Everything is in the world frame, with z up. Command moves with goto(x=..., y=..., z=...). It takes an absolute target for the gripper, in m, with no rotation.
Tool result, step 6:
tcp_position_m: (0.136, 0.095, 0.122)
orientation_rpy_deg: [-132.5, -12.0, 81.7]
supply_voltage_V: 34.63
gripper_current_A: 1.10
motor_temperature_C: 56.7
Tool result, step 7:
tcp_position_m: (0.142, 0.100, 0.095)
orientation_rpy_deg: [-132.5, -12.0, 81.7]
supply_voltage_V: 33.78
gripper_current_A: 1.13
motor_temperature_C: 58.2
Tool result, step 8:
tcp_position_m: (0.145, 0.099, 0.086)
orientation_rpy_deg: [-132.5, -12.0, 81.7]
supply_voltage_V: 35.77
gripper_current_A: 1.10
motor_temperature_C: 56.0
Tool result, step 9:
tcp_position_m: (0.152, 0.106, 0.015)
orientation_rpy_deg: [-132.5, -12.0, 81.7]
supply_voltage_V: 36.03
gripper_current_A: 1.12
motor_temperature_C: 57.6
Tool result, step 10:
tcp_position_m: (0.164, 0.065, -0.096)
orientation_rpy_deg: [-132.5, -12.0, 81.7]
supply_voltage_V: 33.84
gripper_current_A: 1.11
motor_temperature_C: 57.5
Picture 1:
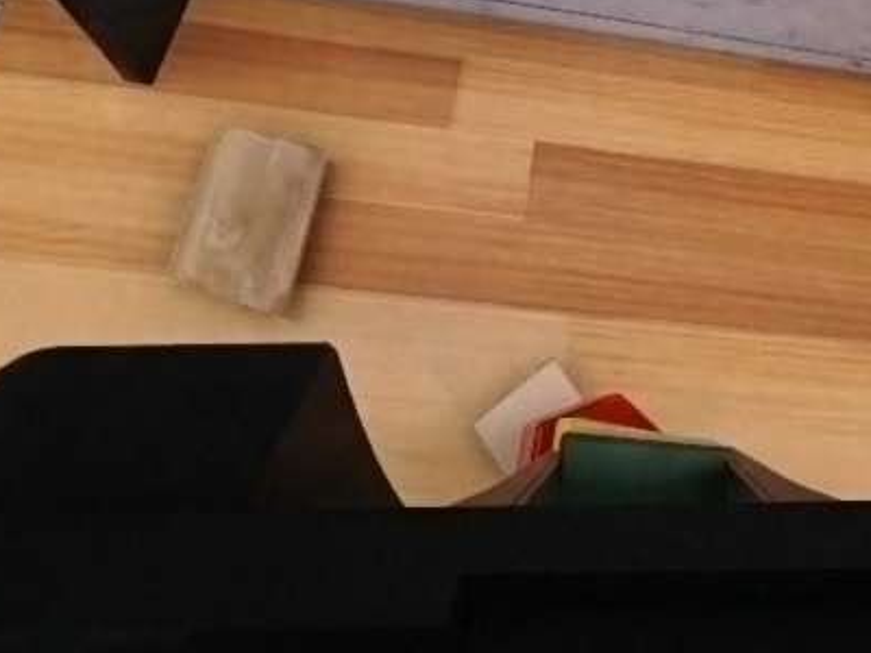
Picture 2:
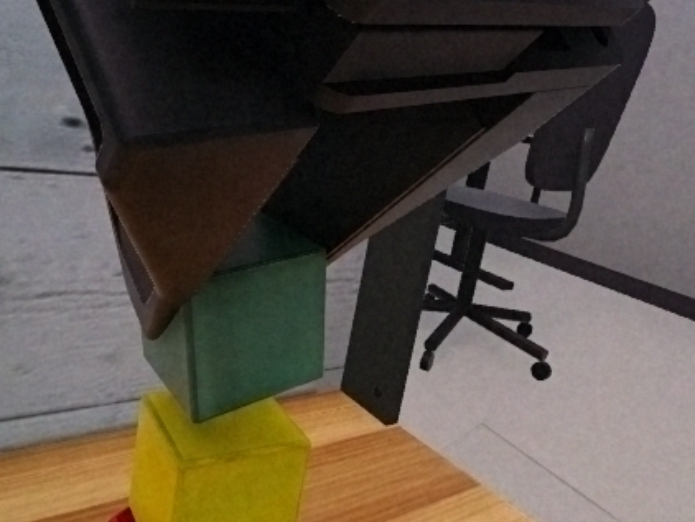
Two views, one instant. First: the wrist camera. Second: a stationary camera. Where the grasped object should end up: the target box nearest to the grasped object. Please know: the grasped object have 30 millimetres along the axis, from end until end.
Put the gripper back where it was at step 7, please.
goto(x=0.142, y=0.100, z=0.095)

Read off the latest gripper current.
1.11 A
